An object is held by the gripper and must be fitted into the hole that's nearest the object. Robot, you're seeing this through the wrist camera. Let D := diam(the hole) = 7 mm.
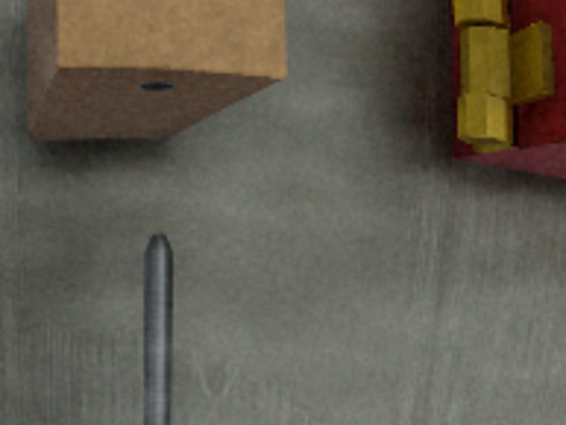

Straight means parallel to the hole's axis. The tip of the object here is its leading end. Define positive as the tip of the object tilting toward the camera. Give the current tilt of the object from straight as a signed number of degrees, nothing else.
-11
